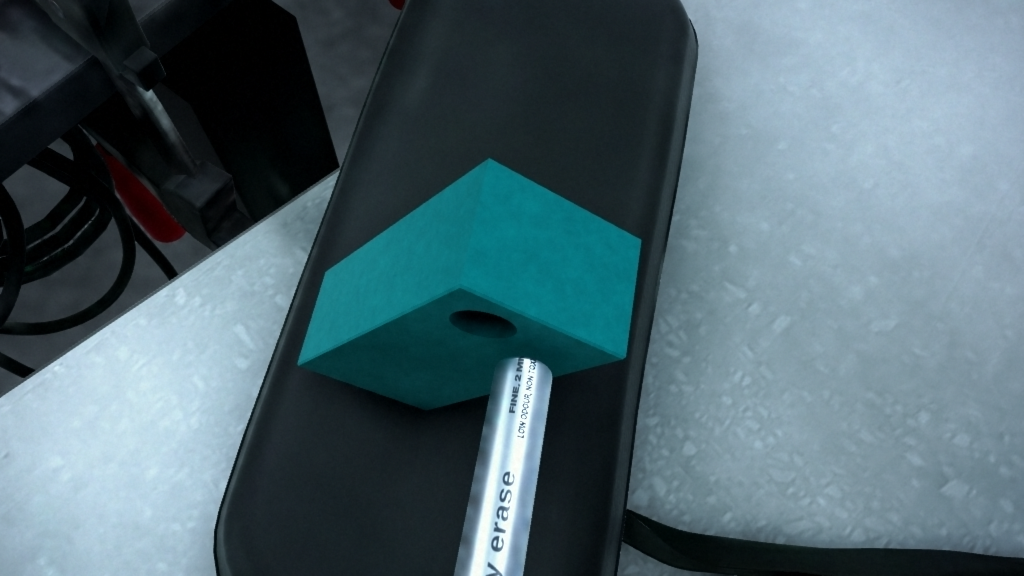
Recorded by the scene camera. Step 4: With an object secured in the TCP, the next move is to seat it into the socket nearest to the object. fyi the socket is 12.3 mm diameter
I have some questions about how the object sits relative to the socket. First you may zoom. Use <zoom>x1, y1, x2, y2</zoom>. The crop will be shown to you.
<zoom>440, 206, 810, 576</zoom>
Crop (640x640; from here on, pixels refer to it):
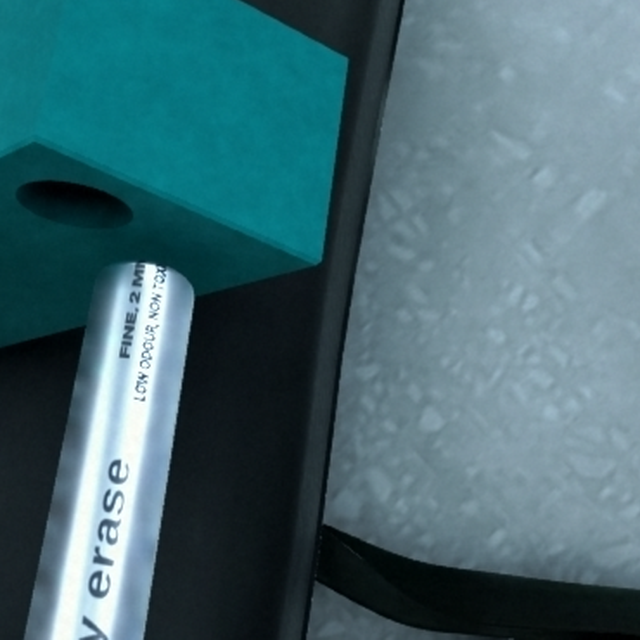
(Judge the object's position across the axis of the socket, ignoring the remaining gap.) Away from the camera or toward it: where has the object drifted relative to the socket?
Away from it
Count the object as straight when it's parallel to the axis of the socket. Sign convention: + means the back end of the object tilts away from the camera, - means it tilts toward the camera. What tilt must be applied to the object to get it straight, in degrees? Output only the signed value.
+11
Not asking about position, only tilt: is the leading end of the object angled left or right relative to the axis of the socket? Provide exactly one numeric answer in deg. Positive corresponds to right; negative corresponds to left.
0
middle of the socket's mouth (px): (74,205)
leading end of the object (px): (145,282)
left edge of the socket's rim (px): (15,193)
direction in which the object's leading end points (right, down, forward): [0.16, -0.80, 0.57]
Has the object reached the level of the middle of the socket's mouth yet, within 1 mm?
no
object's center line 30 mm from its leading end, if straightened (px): (90,581)
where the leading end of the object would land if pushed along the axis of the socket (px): (155,231)
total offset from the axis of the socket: 9.2 mm
